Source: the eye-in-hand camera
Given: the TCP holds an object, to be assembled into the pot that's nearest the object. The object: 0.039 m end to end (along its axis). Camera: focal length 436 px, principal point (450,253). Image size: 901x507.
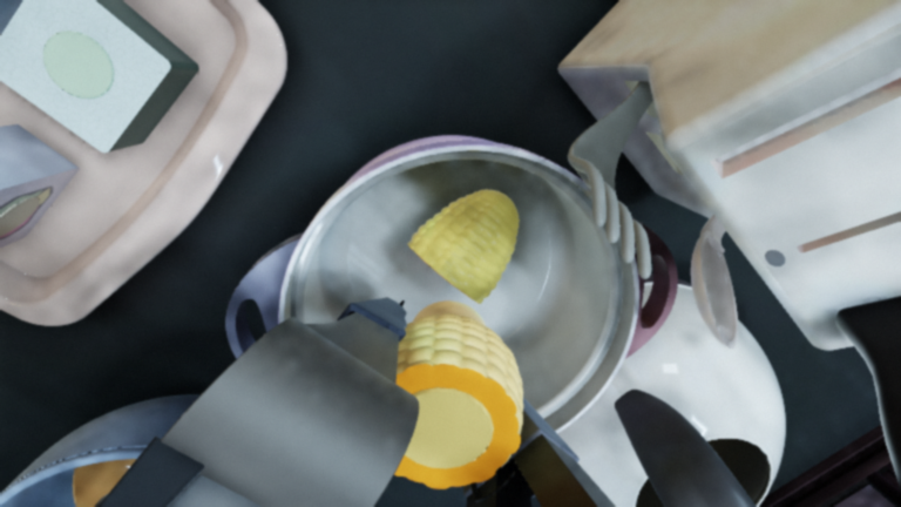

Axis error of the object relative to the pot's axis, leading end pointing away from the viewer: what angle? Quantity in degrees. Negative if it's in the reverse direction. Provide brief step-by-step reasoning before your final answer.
Leading end at (448,333)
30 mm back along its center line: (444,404)
If it were straight, that would be at (464,403)
The difference has a component of 4.0 px toward the viewer
At about 3.46 px/mm, that's 4.0 / 3.46 = 1.2 mm
Its rear end leans asin(1.2 / 30) = 2° that way, so its leading end points away from the viewer
Final answer: 2
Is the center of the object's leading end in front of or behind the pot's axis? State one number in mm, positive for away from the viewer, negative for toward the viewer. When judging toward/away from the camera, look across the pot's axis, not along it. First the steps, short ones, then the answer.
Leading end at (448,333), pot at (466,327)
Gap along the axis ≈ 7.6 mm
Pushed straight in, it lands at (445,320)
Its miss has a component of 12.1 px toward the viewer
Scale that way ≈ 2.76 px/mm
Offset = 12.1 / 2.76 = 4.4 mm
Final answer: -4.4
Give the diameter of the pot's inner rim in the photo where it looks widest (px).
352
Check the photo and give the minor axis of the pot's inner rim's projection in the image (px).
303
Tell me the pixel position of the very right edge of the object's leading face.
(486,326)
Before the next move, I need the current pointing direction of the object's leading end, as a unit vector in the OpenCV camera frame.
[0.03, -0.37, 0.93]
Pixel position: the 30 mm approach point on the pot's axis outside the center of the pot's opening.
(485,390)
